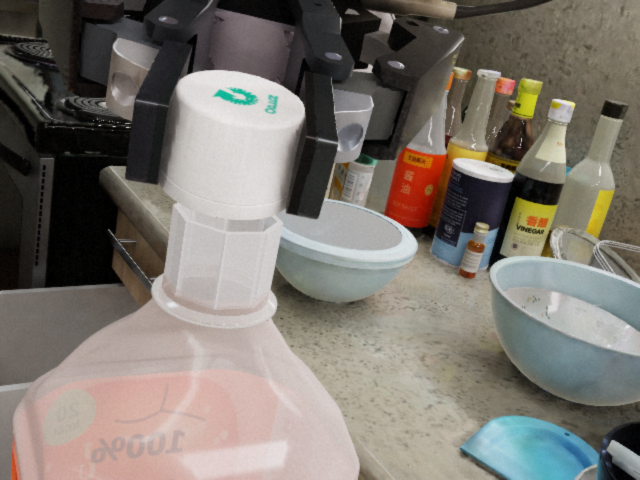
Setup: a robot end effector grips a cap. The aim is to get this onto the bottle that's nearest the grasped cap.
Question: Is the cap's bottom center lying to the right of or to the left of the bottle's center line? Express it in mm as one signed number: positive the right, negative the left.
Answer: -1.9
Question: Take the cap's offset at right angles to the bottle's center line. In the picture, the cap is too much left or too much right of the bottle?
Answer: Too much left
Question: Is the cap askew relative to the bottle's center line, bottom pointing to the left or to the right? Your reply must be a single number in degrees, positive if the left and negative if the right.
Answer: +1.5
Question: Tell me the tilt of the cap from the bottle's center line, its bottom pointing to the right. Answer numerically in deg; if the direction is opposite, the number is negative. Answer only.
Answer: -1.5
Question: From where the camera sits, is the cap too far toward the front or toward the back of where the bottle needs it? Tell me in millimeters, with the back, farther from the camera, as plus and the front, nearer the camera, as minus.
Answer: -2.1 mm
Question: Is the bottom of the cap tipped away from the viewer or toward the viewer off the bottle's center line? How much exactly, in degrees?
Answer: 11.8° away
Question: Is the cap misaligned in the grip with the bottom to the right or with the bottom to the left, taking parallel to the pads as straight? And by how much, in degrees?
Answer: 0.1° right
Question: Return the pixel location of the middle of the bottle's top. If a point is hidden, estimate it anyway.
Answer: (228, 213)
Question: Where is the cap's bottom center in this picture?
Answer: (225, 183)
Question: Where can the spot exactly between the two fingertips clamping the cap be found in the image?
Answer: (229, 164)
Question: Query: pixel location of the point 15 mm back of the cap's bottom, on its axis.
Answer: (236, 128)
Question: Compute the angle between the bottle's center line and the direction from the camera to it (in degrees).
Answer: 70.0
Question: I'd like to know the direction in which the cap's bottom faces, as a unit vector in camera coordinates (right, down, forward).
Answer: [-0.23, 0.82, 0.53]
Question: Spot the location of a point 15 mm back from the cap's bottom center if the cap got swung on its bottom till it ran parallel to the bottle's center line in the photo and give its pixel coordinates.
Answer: (235, 123)
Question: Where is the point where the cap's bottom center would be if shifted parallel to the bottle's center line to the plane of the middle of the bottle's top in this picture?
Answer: (220, 215)
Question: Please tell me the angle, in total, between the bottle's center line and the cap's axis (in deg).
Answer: 11.9
